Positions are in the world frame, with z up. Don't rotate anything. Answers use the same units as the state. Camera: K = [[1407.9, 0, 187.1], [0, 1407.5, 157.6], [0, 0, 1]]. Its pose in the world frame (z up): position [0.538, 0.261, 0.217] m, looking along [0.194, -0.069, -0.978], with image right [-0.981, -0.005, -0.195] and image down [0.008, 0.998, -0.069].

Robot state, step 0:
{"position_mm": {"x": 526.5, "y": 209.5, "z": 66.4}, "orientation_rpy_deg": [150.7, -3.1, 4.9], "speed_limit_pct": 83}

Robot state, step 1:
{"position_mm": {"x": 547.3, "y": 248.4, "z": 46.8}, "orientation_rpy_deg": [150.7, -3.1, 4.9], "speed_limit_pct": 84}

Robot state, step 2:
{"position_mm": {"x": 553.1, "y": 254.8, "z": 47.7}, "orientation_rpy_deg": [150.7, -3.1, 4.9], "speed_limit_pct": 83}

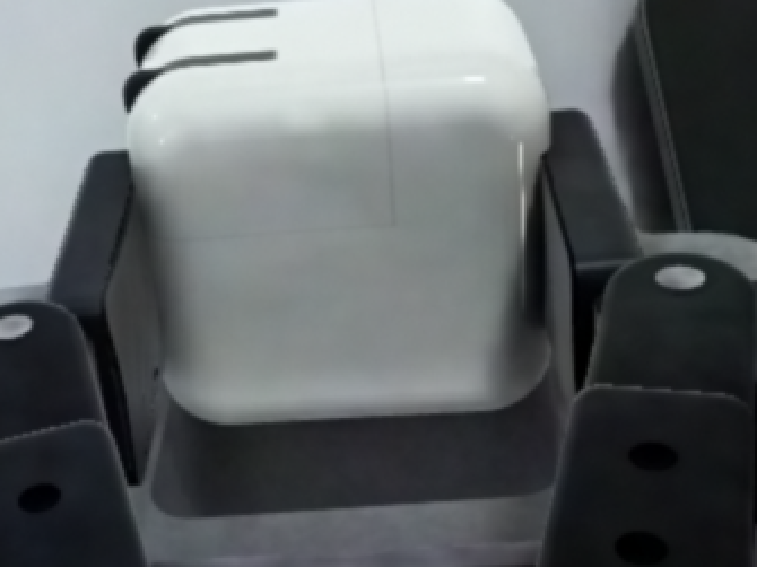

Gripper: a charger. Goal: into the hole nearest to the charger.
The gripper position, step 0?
{"x": 526.5, "y": 209.5, "z": 66.4}
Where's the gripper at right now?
{"x": 553.1, "y": 254.8, "z": 47.7}
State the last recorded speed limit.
83%
